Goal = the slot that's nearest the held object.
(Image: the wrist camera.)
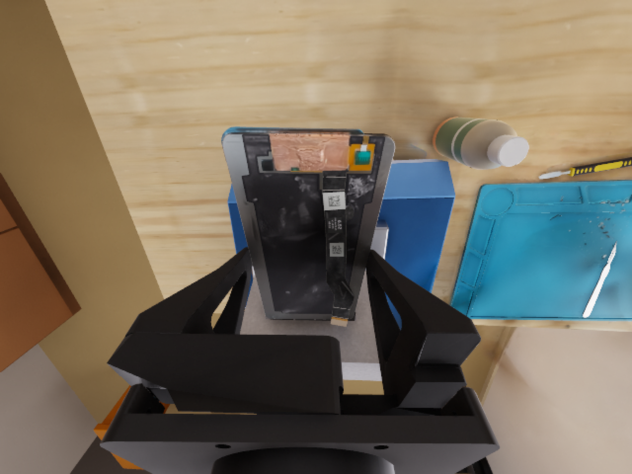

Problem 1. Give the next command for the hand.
Swing the held object's rear end 4° left, pivoting on its leading end. Roll it 2° clockwise, as seen from its rear end. Shift the held object 4.6 mm away from the camera. Then slide it straight in.
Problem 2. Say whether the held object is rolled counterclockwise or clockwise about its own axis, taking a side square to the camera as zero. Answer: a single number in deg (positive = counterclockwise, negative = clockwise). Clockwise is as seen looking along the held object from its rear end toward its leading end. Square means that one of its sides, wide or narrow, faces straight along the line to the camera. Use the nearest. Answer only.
-1
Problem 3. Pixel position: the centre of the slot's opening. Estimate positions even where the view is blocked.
(310,315)
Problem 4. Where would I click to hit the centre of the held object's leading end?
(309,318)
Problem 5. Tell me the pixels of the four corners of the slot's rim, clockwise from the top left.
(266,310), (355,312), (356,321), (264,319)
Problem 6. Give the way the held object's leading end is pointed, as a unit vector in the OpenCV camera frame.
[-0.02, 0.71, 0.70]
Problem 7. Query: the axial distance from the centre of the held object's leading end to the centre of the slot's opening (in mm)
4.7
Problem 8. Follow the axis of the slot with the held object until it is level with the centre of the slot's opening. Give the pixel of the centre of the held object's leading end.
(309,320)
